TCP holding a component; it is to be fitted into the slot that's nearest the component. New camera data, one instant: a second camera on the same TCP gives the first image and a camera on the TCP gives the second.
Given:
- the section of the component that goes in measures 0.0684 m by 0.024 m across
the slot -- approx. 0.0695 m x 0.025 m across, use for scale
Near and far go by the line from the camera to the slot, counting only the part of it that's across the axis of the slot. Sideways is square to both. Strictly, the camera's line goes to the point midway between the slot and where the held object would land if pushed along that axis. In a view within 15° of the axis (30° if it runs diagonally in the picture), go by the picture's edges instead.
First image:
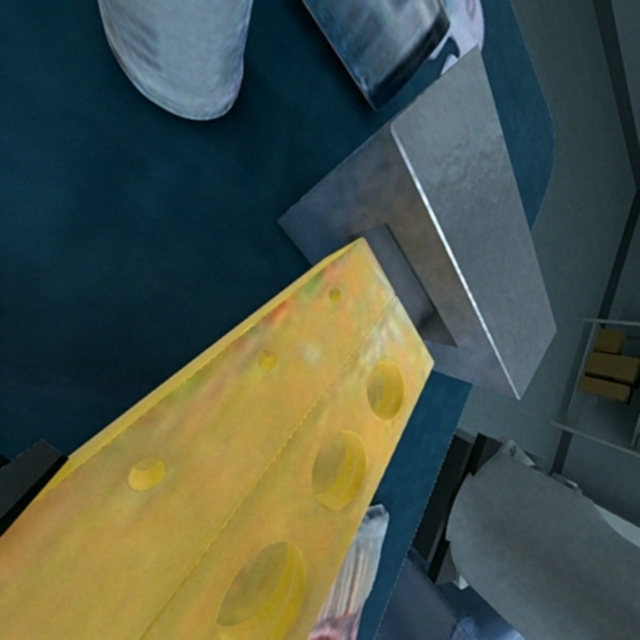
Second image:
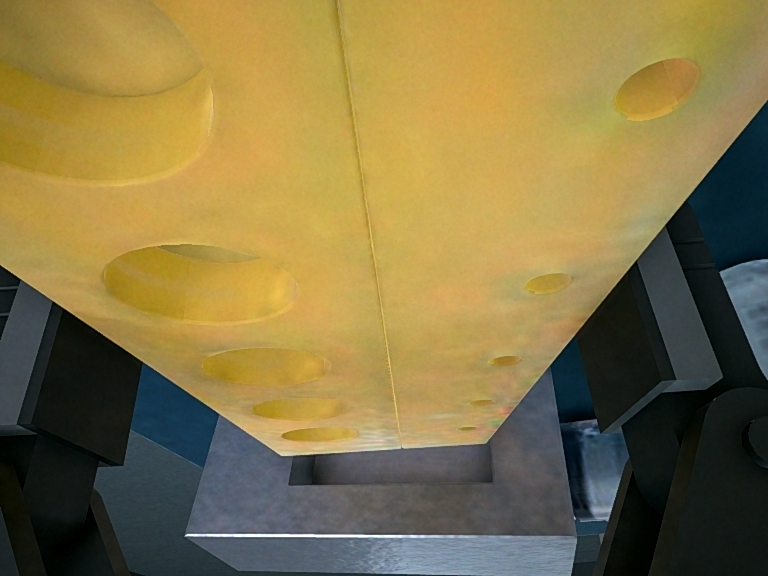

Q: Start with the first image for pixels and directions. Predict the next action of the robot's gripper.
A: Tilt the component's back end 19° to the far side, pivoting on its leading end. Twist it 5° clockwise, as seen from its back end. Shift the component 4.0 mm right and 7.0 mm to the near side. Then guide it straight in.
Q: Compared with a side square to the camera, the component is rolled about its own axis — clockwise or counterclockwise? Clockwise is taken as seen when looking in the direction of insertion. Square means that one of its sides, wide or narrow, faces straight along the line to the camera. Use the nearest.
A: clockwise
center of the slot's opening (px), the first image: [404, 294]
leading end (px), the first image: [380, 309]
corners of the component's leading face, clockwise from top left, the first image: [326, 256], [364, 235], [435, 362], [392, 361]
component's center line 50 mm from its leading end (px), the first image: [319, 390]
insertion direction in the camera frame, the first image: [0.64, -0.73, 0.25]
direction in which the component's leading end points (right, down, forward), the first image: [0.59, -0.60, 0.54]
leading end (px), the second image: [381, 414]
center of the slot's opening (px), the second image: [388, 448]
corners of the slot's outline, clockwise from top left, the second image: [300, 418], [488, 411], [493, 482], [287, 485]
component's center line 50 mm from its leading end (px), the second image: [372, 372]
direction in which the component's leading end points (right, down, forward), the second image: [0.04, 0.42, 0.90]
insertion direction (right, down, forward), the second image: [0.21, 0.65, 0.73]
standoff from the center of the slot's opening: 9.7 mm
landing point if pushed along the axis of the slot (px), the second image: [387, 427]
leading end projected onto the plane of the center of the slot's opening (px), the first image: [392, 295]
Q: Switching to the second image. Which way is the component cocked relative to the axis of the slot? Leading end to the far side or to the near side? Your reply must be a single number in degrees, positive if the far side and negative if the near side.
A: 19
